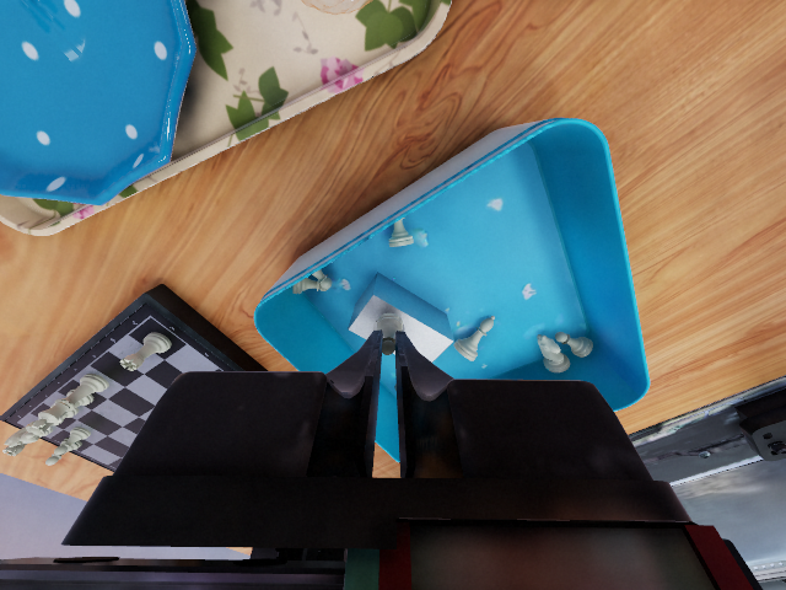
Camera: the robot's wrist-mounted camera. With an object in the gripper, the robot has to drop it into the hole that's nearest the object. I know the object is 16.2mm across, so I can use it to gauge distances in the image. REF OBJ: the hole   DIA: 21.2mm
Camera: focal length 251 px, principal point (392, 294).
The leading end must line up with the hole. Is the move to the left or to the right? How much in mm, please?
Left, 0.5 mm
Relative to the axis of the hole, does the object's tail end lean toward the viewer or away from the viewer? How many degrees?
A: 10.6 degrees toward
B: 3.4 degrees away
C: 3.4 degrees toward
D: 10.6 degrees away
D
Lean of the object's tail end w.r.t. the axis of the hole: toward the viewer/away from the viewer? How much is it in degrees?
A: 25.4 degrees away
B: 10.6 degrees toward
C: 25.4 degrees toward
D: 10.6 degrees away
D
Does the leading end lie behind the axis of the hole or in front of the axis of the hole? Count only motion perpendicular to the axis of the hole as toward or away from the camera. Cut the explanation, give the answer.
In front
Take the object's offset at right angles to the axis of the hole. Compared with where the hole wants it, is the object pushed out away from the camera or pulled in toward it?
Pulled in
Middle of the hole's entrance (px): (388, 329)
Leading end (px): (390, 322)
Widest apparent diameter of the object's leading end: 26 px
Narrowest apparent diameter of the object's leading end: 18 px
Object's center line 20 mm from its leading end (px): (387, 347)
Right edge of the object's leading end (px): (402, 323)
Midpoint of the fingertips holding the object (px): (388, 328)
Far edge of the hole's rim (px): (387, 341)
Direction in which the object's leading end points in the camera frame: [0.05, -0.64, 0.77]
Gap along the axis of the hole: 4.1 mm
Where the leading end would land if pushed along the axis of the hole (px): (390, 318)
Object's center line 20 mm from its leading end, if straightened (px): (388, 342)
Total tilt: 10.6 degrees
